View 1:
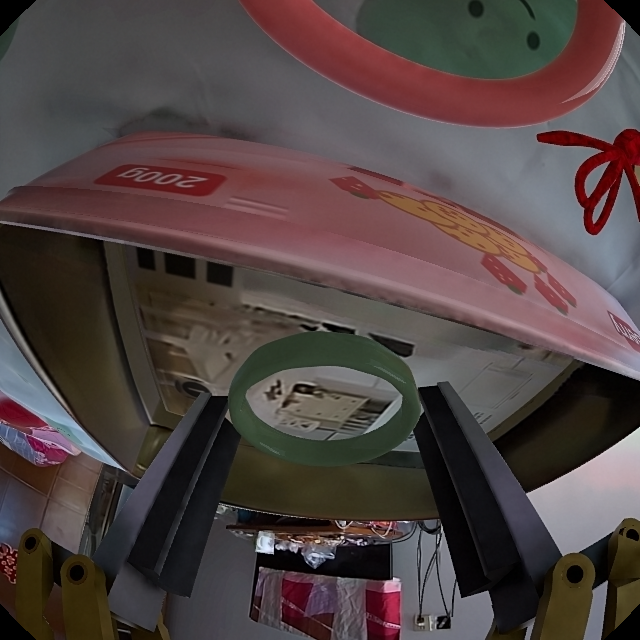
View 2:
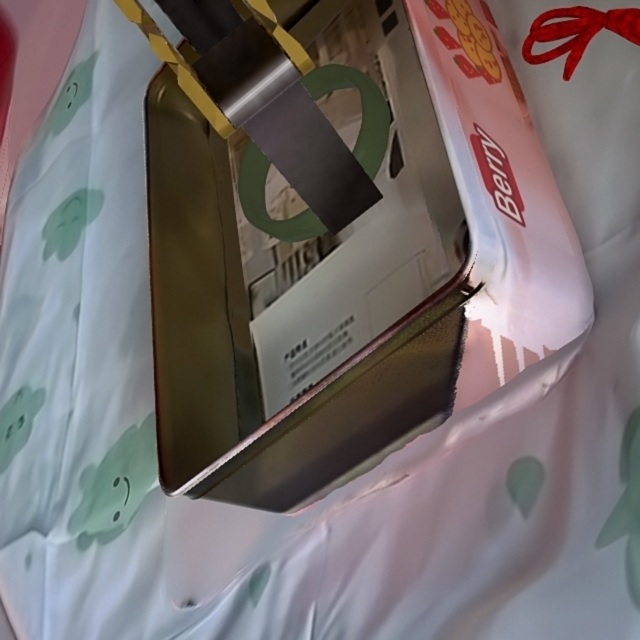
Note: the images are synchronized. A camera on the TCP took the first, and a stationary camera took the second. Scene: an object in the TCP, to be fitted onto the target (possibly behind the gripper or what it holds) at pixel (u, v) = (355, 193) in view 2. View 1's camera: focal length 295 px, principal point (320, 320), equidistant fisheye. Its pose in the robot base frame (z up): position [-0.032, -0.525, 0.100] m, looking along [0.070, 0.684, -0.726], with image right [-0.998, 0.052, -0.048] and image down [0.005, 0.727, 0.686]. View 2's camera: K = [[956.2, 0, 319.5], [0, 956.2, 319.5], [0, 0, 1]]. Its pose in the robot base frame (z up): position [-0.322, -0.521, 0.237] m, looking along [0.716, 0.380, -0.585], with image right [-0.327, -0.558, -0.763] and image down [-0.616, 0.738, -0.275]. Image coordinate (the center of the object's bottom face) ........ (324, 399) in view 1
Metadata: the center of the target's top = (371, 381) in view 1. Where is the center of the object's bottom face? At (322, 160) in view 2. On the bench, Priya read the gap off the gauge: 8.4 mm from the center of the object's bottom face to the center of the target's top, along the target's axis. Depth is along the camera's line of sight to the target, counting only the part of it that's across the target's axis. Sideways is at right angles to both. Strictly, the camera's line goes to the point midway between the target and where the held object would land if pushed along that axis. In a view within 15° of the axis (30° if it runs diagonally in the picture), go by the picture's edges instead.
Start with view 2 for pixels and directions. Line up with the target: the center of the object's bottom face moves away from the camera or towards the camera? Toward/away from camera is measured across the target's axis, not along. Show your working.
View 2: leading end at (322, 160), target at (355, 193)
View 1: leading end at (324, 399), target at (371, 381)
Let g be the gap along the axis, d the offset away from view 2's camera, and s the offset downward in view 2
s ≈ -5.7 mm
In view 2 it looks 16.8 mm out along the axis: 0.82 g + 0.57 d + 0.01 s = 16.8
In view 1 it looks -18.2 mm across the axis (right is positive): -0.98 d + 0.19 s = -18.2
Solving: g = 8.4 mm, d = 17.5 mm
Answer: Towards

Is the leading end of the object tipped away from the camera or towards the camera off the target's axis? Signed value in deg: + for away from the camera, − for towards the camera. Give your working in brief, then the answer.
If it were straight, the object would be seen about 58° from end-on
It's seen about 54° from end-on
Its rear end leans 58 - 54 = 4° towards the camera, so its leading end points away from the camera
Answer: +4

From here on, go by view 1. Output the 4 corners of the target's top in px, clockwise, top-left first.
(115, 145), (618, 311), (454, 455), (165, 411)

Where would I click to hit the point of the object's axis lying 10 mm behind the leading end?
(323, 421)

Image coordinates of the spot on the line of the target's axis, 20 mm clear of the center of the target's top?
(374, 426)

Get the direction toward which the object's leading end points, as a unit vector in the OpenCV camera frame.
[0.03, -0.59, 0.80]

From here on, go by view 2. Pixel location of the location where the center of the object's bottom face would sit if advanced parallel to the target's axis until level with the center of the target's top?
(338, 168)

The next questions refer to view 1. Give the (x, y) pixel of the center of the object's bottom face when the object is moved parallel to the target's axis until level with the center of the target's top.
(325, 381)

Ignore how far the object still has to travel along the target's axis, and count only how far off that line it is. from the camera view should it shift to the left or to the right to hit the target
to the right

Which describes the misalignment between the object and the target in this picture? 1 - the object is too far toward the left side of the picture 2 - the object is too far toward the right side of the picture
1
